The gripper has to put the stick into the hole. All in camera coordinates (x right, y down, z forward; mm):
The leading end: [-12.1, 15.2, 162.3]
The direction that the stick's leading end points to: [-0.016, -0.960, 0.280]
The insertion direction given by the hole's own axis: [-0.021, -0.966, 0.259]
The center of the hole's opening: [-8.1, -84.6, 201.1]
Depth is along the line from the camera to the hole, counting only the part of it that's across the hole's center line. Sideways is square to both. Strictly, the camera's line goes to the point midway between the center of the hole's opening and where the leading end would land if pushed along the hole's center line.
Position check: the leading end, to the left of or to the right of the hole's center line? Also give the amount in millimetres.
left, 7 mm
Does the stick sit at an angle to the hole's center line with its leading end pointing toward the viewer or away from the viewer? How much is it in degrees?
away, 1°
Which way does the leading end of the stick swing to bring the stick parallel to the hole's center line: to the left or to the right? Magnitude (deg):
0°
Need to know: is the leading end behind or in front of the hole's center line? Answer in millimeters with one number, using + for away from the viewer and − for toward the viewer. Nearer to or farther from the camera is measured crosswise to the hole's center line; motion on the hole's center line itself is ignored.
-11
